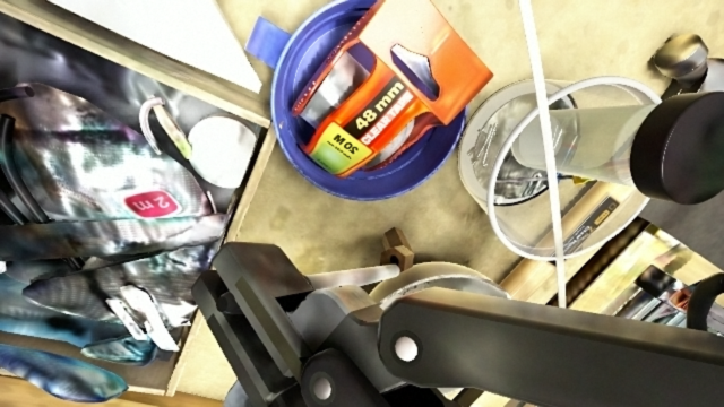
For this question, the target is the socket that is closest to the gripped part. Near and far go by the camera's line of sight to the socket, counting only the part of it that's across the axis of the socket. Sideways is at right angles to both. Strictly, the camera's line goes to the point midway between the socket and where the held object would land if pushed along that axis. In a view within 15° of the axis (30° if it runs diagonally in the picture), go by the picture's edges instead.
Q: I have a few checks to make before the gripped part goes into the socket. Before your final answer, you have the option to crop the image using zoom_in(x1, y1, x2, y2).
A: zoom_in(340, 220, 460, 340)
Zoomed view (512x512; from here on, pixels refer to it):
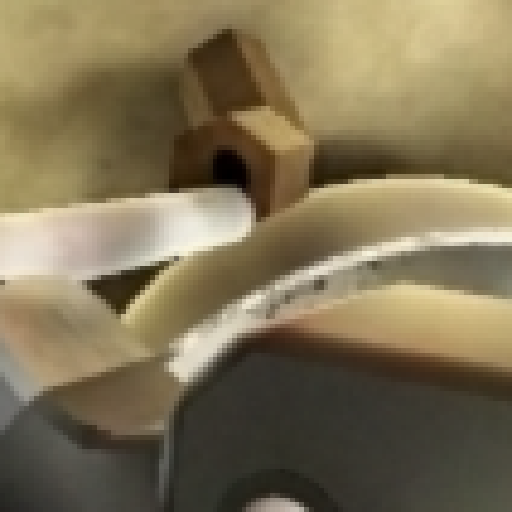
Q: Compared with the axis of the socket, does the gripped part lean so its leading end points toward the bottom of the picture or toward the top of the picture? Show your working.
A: Leading end at [228, 214]
50 mm back along its center line: [111, 237]
If it were straight, that would be at [116, 263]
The difference has a component of 26.6 px toward the top of the picture
At about 8.48 px/mm, that's 26.6 / 8.48 = 3.1 mm
Its tail end leans asin(3.1 / 50) = 4° that way, so its leading end points toward the bottom of the picture
=> down
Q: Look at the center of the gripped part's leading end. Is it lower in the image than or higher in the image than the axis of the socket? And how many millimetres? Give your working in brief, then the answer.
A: Leading end at [228, 214], socket at [220, 176]
Gap along the axis ≈ 0.8 mm
Pushed straight in, it lands at [230, 213]
Its miss has a component of 37.5 px toward the bottom of the picture
Scale that way ≈ 6.53 px/mm
Offset = 37.5 / 6.53 = 5.7 mm
=> lower, 5.7 mm
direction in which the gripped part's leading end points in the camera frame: [0.38, 0.14, 0.91]
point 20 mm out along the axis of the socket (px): [182, 189]
